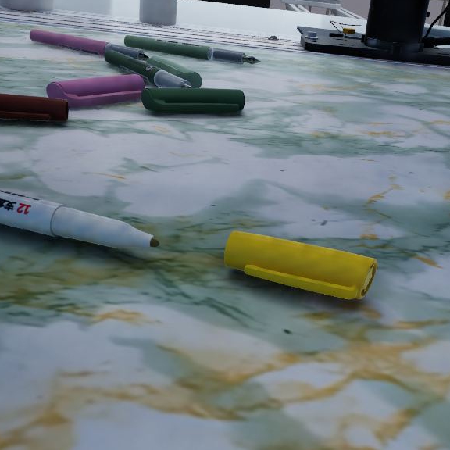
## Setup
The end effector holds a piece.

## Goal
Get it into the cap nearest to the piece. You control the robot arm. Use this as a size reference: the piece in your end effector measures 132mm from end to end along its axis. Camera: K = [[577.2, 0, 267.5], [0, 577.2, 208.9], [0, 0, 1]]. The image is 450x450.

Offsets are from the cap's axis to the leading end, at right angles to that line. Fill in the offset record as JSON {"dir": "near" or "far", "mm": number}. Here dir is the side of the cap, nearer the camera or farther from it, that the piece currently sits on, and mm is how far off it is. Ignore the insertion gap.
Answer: {"dir": "near", "mm": 4.8}
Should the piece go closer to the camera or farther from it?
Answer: Farther
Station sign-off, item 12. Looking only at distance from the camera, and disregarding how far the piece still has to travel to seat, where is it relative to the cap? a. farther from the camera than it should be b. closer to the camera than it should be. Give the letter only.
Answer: b
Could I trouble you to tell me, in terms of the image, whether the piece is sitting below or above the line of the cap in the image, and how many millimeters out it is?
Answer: Below, 3.4 mm
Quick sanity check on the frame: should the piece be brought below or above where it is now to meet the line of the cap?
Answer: Above
